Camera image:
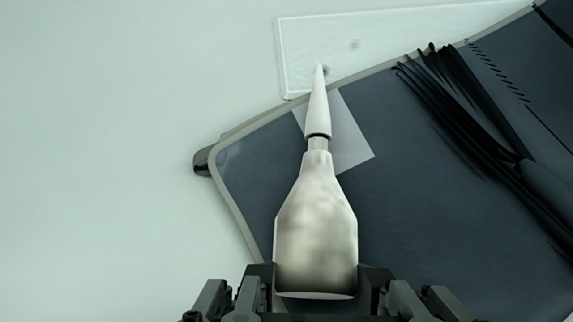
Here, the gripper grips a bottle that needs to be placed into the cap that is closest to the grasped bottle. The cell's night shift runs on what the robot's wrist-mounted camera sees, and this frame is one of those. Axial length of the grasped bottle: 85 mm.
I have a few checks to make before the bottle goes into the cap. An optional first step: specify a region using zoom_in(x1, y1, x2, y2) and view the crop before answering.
zoom_in(280, 120, 390, 230)
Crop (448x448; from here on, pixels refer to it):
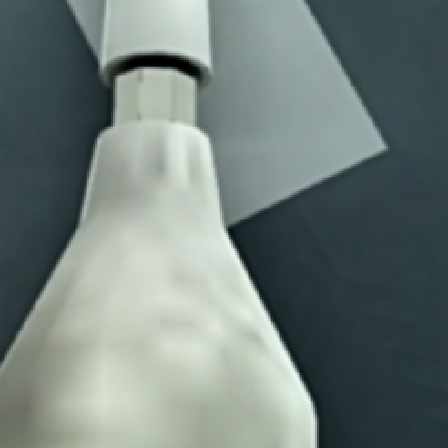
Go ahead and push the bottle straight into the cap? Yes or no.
Yes. It's lined up and straight, so slide it straight in.
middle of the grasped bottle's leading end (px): [154, 85]
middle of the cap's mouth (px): [155, 76]
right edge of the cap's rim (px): [203, 76]
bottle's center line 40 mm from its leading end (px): [148, 360]
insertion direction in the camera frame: [0.04, -0.92, 0.39]
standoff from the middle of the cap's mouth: 1.4 mm
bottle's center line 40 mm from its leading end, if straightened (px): [151, 359]
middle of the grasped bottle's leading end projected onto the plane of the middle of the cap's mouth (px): [154, 76]
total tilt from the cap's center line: 1.0°
